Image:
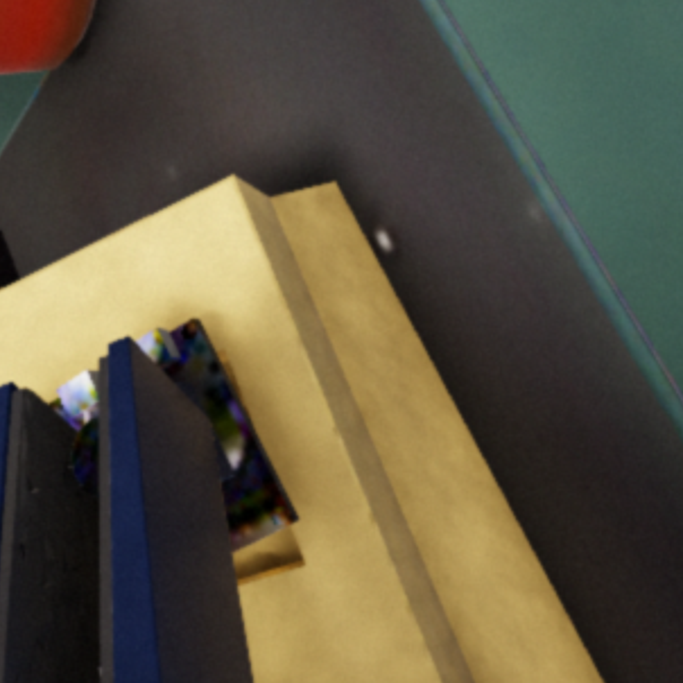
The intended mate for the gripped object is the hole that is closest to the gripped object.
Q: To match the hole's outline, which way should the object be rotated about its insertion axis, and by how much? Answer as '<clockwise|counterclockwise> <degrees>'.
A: clockwise 7
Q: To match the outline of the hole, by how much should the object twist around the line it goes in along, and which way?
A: Clockwise, 7°.
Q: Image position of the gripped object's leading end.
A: [159, 461]
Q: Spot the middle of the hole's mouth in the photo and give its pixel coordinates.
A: [169, 484]
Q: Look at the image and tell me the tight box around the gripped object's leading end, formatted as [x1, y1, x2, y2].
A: [40, 319, 300, 609]
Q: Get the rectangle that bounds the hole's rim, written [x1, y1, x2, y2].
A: [54, 346, 305, 623]
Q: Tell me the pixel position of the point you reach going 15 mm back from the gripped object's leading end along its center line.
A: [122, 465]
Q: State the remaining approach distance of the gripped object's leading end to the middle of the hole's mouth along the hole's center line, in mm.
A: 4.1 mm
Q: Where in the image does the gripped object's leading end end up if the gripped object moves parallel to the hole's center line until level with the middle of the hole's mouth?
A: [168, 460]
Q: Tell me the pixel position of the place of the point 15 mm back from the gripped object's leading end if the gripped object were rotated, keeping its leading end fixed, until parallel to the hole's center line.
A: [122, 467]
